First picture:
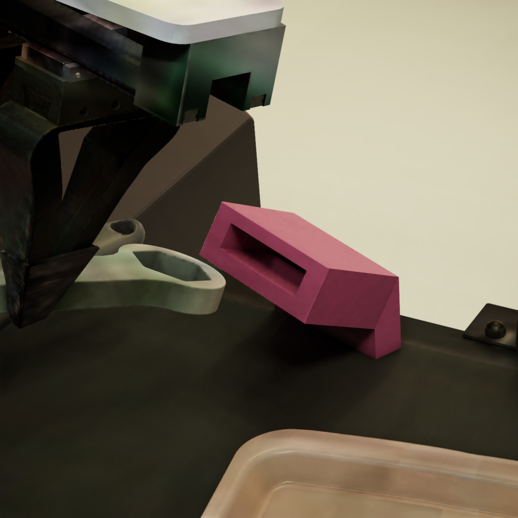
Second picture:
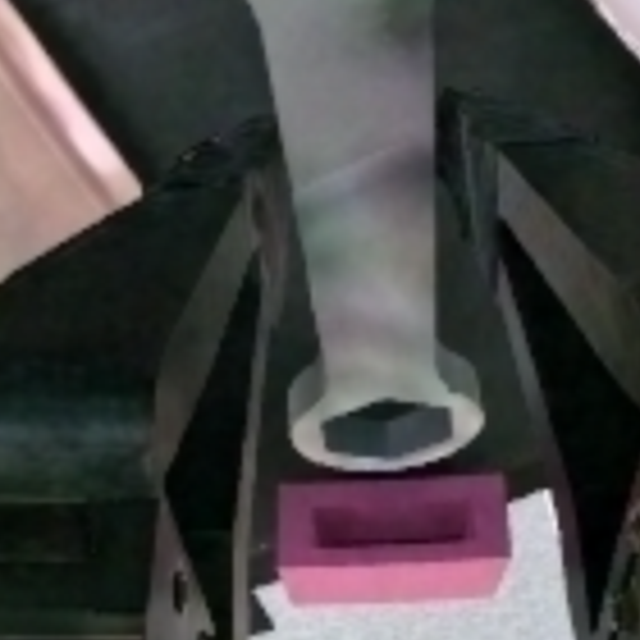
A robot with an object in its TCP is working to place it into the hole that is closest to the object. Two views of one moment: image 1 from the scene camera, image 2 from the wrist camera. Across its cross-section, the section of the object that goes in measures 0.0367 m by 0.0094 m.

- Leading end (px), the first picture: (203, 277)
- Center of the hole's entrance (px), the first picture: (262, 259)
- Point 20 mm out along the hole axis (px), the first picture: (226, 255)
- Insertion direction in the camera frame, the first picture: [0.60, 0.07, 0.80]
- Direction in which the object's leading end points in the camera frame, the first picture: [0.61, -0.01, 0.80]
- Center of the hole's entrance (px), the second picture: (393, 524)
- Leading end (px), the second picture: (389, 449)
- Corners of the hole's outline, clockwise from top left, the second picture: (310, 506), (473, 499), (476, 540), (310, 548)
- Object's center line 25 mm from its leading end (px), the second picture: (384, 395)
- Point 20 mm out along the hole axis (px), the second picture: (393, 499)
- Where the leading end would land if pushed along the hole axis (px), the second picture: (388, 489)
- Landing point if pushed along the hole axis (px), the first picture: (253, 282)

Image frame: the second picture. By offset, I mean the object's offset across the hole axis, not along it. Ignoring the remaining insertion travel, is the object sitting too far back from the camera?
Yes.

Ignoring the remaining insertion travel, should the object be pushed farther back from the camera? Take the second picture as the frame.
No.

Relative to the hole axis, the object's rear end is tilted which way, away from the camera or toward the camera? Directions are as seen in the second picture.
Away

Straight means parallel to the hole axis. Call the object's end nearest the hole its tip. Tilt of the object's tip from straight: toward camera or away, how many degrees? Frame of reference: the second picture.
Toward, 4°

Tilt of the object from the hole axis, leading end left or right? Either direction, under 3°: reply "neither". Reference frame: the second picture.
neither

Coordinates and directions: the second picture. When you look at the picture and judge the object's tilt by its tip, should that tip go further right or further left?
The tip should go further left.

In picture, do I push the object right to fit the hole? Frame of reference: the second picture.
Yes

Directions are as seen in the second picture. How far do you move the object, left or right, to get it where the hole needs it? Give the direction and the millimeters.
1.2 mm right

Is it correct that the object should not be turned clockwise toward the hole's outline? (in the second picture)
No

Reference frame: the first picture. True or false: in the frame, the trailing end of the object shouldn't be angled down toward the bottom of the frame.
True

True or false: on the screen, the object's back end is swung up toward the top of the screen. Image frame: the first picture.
False
